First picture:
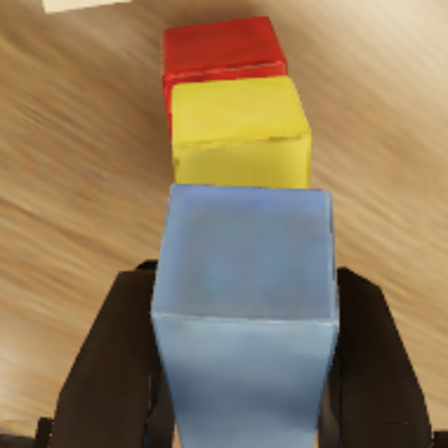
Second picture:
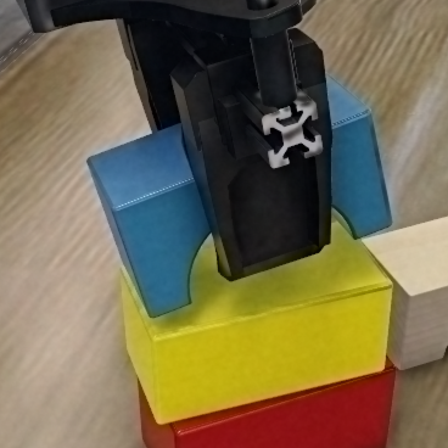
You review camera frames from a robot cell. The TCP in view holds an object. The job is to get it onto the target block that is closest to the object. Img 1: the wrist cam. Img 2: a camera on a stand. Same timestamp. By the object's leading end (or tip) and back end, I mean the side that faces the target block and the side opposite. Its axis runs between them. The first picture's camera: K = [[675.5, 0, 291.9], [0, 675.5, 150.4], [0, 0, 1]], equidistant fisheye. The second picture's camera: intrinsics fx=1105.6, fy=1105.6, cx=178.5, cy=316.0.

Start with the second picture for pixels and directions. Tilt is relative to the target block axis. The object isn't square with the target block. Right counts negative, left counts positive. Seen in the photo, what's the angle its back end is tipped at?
14°

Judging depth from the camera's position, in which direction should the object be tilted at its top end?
Toward the camera's position

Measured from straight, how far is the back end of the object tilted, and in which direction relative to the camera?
5°, away from the camera
